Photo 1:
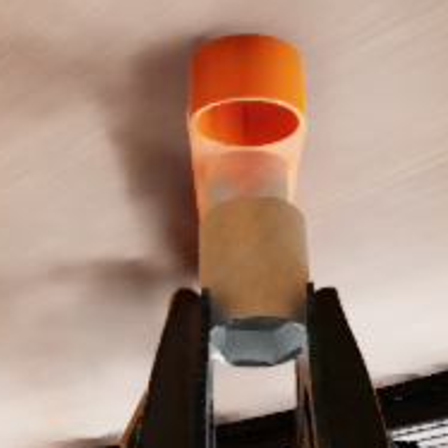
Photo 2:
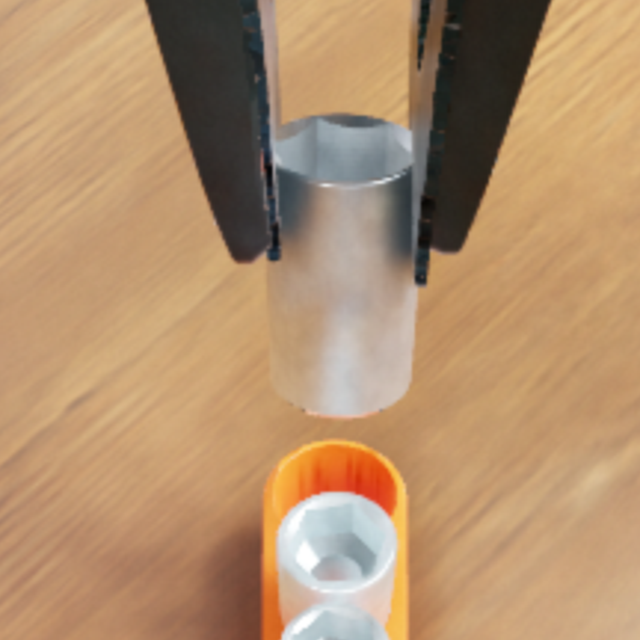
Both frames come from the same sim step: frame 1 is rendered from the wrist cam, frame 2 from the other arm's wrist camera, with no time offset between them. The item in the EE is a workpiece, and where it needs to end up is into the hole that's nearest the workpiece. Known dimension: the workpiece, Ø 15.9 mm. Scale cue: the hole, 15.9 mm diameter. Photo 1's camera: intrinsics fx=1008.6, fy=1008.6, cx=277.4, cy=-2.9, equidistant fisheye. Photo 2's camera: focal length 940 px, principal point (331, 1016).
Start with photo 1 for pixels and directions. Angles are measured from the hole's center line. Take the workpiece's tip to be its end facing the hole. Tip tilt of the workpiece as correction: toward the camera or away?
As correction, the tip should be tilted 14° toward the camera.

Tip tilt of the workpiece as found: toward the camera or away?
As found, the tip is tilted 14° away from the camera.

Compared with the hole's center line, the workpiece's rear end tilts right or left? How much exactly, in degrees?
right, 1°
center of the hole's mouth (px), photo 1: (247, 124)
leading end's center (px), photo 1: (252, 224)
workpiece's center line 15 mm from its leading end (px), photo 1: (256, 309)
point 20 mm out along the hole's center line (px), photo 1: (249, 244)
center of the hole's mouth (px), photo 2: (334, 494)
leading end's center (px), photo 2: (340, 380)
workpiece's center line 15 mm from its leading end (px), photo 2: (343, 217)
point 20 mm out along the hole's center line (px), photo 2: (335, 351)
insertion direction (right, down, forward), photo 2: [0.00, 0.24, 0.97]
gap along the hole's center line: 16.7 mm
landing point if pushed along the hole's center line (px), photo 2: (338, 496)
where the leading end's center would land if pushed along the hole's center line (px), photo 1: (250, 125)
